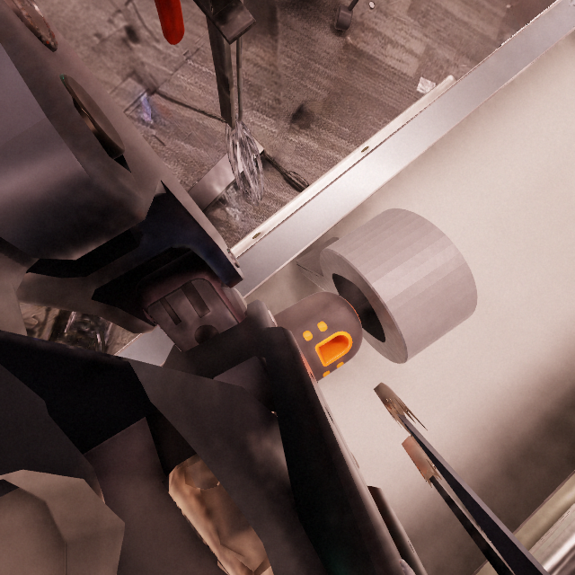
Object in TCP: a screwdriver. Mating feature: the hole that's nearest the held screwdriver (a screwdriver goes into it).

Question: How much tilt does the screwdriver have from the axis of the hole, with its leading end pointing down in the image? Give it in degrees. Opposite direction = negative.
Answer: 1
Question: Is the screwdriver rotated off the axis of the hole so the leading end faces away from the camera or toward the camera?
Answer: away
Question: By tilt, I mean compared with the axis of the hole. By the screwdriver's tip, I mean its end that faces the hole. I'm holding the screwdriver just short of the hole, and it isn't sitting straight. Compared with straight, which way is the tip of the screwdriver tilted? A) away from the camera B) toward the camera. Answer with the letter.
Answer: A
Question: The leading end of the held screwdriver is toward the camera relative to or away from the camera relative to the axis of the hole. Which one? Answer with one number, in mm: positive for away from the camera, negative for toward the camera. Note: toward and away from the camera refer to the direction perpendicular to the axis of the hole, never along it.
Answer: -3
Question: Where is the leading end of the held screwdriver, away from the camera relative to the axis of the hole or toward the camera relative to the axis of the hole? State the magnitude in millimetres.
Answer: toward, 3 mm
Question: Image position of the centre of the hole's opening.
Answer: [357, 306]
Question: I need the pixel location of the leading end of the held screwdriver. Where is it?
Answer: [352, 311]
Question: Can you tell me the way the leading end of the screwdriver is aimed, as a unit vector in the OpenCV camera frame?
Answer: [0.85, -0.49, 0.21]
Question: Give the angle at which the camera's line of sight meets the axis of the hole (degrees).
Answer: 75 degrees
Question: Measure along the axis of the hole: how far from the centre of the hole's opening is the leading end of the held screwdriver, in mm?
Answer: 4 mm
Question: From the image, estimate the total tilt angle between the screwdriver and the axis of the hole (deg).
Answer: 7 degrees
